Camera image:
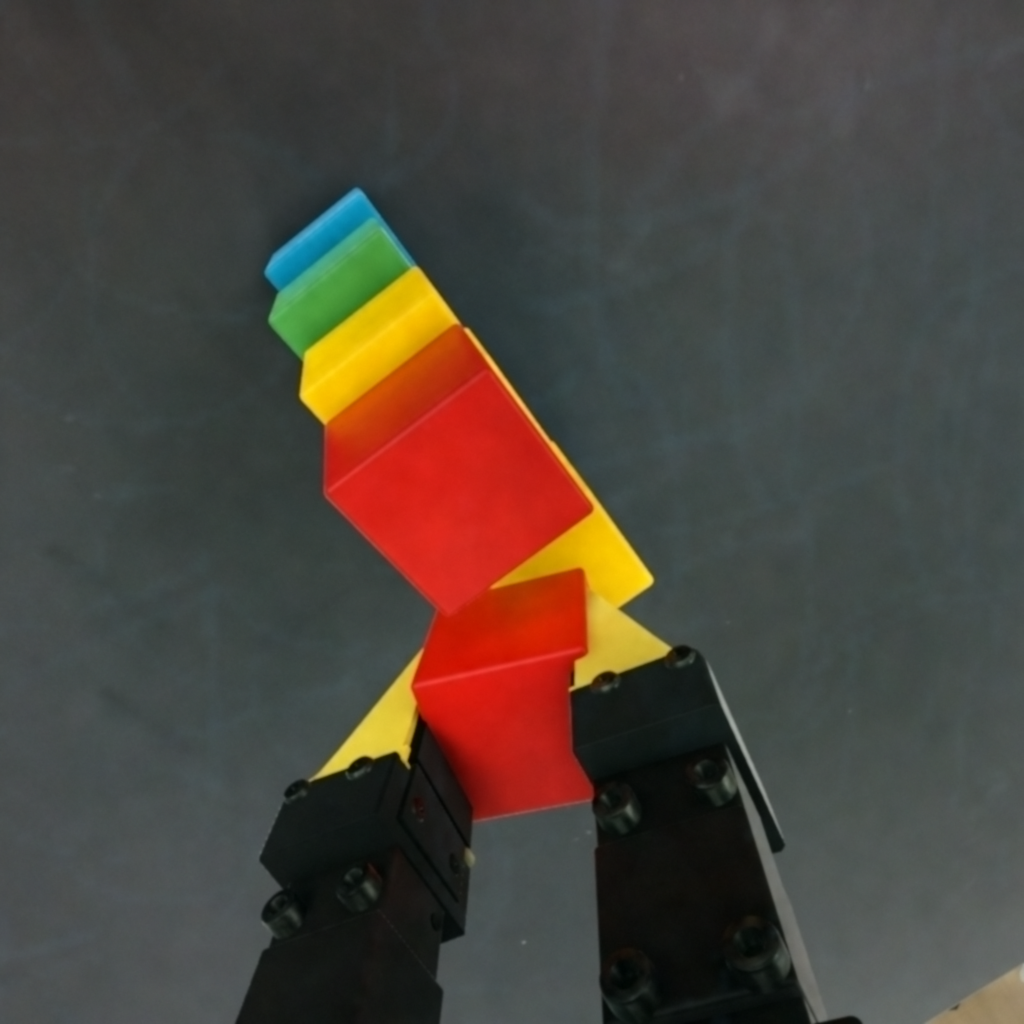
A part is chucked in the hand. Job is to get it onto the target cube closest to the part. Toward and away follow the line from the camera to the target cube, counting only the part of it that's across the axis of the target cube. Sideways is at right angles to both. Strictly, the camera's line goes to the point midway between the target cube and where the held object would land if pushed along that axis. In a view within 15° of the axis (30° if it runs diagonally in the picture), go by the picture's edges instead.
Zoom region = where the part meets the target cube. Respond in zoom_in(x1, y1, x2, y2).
zoom_in(230, 290, 750, 810)
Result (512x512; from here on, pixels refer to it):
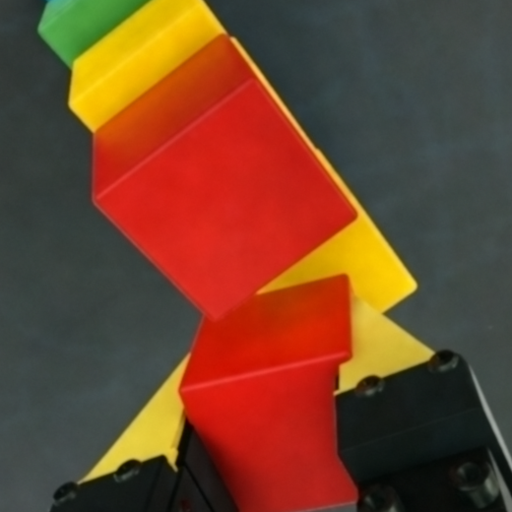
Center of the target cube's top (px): [332, 285]
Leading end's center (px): [296, 350]
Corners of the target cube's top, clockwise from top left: [236, 281], [354, 196], [420, 289], [312, 364]
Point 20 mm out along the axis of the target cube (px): [361, 339]
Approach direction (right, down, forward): [-0.22, -0.44, 0.87]
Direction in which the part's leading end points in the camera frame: [0.08, -0.36, 0.93]
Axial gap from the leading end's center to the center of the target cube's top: 10.9 mm
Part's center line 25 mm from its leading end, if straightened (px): [331, 435]
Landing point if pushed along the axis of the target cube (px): [284, 320]
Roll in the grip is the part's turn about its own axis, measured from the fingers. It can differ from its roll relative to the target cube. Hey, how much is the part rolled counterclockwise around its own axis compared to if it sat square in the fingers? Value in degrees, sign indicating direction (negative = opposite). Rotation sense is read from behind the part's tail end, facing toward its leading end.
-8
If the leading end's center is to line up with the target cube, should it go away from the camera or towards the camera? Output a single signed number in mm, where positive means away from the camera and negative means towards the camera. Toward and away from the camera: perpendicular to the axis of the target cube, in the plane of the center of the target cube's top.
-3.1
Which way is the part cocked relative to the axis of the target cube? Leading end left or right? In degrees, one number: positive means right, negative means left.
14
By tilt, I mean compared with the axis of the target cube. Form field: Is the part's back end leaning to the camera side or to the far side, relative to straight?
The back end leans 12° to the camera side.
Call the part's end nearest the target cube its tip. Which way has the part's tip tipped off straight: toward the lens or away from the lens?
Away from the lens, by 12°.
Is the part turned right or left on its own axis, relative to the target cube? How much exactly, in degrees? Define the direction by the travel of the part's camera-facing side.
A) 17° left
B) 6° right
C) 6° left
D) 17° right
D
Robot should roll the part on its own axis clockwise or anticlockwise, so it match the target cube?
anticlockwise
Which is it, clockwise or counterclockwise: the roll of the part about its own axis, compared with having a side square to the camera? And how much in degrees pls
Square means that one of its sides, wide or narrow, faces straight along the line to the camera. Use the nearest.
Counterclockwise, 22°
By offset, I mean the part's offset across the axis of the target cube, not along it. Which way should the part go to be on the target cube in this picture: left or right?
right
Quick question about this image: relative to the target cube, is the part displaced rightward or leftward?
It's displaced leftward.
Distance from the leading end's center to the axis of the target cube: 13.0 mm
